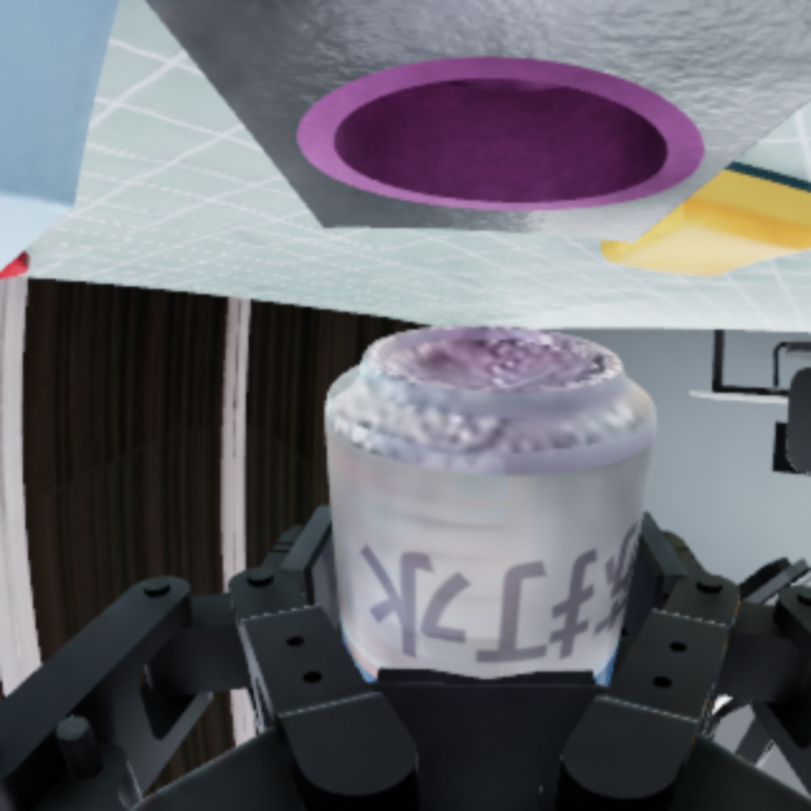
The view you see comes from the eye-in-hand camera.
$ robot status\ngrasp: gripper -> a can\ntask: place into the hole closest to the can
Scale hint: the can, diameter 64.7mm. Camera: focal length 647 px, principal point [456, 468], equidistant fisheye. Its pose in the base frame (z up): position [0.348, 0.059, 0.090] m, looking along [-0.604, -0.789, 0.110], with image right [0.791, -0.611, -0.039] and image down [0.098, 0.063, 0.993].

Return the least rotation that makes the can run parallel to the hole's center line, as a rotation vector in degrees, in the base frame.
[-15, 11, 0]

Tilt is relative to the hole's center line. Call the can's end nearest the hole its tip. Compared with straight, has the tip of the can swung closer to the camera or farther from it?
closer

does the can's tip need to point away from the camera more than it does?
yes

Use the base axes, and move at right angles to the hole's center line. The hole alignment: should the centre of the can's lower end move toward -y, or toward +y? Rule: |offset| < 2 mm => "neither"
-y

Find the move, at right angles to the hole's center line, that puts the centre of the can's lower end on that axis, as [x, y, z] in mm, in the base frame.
[-2.1, -3.0, 0.0]

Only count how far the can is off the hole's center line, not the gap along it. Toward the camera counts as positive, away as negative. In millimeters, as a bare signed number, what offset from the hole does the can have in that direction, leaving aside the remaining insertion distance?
3.7
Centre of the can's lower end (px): [493, 351]
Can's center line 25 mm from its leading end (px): [488, 470]
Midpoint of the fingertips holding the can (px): [483, 548]
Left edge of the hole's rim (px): [337, 155]
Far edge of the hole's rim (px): [499, 202]
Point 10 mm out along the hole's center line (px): [499, 199]
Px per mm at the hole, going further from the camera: 1.7
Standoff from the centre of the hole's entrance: 41.3 mm
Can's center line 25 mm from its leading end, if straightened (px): [488, 481]
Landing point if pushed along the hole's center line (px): [500, 148]
